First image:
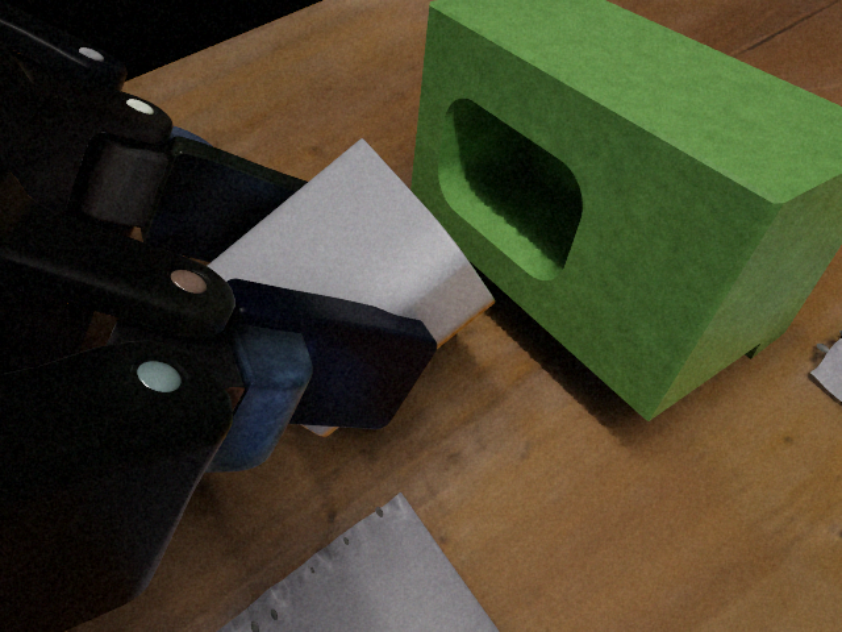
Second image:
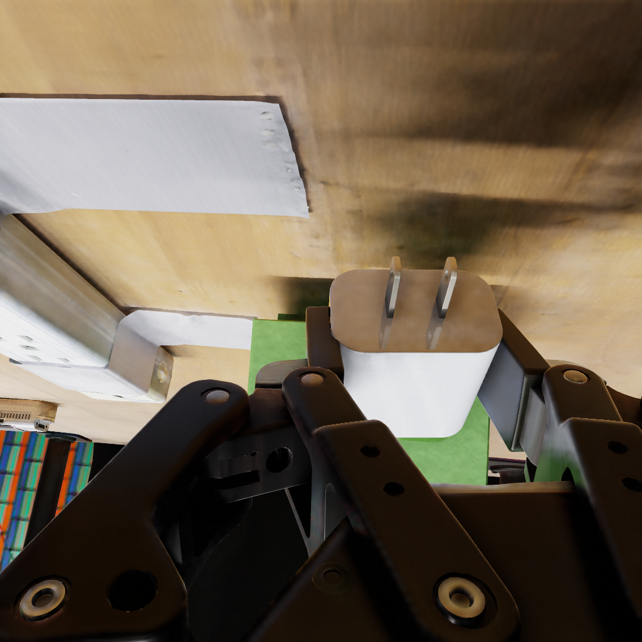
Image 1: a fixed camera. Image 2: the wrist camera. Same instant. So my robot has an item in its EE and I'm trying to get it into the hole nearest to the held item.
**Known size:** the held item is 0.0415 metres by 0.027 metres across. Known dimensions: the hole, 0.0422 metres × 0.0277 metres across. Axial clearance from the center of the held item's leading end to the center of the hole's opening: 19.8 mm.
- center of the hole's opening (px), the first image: [501, 189]
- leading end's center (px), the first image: [426, 218]
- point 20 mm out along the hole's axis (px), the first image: [425, 215]
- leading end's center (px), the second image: [393, 397]
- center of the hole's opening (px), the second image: [394, 397]
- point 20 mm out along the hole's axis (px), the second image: [394, 399]
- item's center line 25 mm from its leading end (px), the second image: [405, 348]
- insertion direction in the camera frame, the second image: [0.13, 0.10, 0.99]
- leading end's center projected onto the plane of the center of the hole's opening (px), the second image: [393, 395]
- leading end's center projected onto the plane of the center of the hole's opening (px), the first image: [501, 191]

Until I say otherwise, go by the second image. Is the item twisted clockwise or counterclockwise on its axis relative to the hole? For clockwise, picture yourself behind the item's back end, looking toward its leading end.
counterclockwise

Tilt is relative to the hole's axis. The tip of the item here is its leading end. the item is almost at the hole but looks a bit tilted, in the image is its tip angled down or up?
its tip is angled down.

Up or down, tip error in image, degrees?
Down 33°

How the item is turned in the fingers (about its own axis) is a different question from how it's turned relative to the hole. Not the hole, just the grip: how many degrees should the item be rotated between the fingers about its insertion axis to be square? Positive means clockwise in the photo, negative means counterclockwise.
-2°

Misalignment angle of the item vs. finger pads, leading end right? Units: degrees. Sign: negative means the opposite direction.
+1

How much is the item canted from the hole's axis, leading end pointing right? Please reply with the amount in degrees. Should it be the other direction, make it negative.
-8

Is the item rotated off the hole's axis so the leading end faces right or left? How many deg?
left, 8°

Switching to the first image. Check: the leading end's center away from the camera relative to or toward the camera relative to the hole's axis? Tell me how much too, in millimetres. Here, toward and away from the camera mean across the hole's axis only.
0 mm

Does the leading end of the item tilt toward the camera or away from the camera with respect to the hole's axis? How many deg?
toward, 29°

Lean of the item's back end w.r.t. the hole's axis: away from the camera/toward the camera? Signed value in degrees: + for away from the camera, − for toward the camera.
+29
